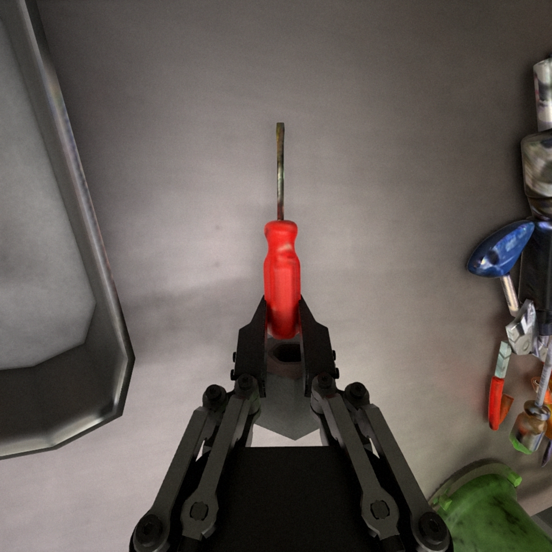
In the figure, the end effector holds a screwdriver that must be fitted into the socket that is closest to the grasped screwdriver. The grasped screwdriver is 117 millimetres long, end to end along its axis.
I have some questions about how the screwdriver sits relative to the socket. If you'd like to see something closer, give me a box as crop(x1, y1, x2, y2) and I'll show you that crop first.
crop(170, 180, 350, 360)
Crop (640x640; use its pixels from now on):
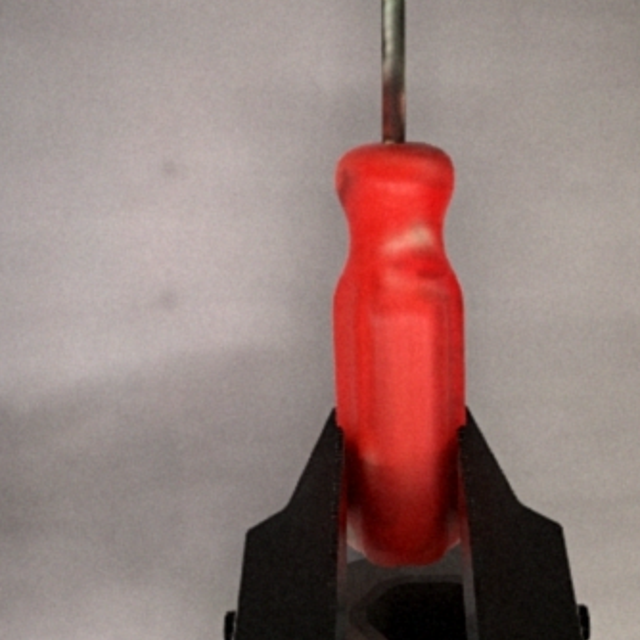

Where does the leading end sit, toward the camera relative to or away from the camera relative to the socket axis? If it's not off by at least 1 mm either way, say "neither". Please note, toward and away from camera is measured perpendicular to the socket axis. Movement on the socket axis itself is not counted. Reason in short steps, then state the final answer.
Leading end at (404, 551), socket at (431, 612)
Gap along the axis ≈ 8.5 mm
Pushed straight in, it lands at (405, 596)
Its miss has a component of 16.7 px away from the camera
Scale that way ≈ 3.0 px/mm
Offset = 16.7 / 3.0 = 5.6 mm
Answer: away

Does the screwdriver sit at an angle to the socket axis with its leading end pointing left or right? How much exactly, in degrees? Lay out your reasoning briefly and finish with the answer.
Leading end at (404, 551)
50 mm back along its center line: (397, 261)
If it were straight, that would be at (396, 261)
The difference has a component of 1.1 px right
At about 6.37 px/mm, that's 1.1 / 6.37 = 0.2 mm
Its back end leans asin(0.2 / 50) = 0° that way
Answer: 0°

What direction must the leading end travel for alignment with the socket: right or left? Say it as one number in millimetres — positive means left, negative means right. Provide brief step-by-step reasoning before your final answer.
Leading end at (404, 551), socket at (431, 612)
Gap along the axis ≈ 8.5 mm
Pushed straight in, it lands at (405, 596)
Its miss has a component of 25.1 px left
Scale that way ≈ 5.91 px/mm
Offset = 25.1 / 5.91 = 4.2 mm
Answer: -4.2

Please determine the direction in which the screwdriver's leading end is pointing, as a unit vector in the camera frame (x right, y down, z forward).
[0.03, 0.96, 0.27]

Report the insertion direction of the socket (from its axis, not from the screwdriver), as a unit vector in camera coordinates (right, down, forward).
[0.03, 0.96, 0.27]
